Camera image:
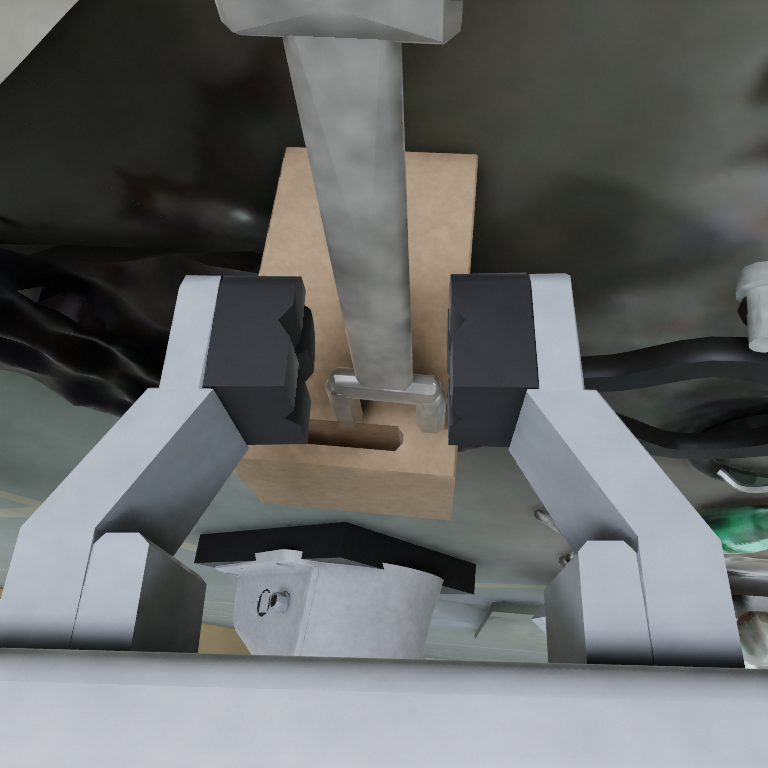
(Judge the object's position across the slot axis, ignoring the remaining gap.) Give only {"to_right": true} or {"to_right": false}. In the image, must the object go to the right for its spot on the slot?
{"to_right": false}

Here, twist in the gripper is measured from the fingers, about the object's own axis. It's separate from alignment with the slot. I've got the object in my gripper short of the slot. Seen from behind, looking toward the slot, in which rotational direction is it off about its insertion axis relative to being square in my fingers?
Clockwise

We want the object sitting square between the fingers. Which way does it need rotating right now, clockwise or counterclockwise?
It needs rotating counterclockwise, by 6°.
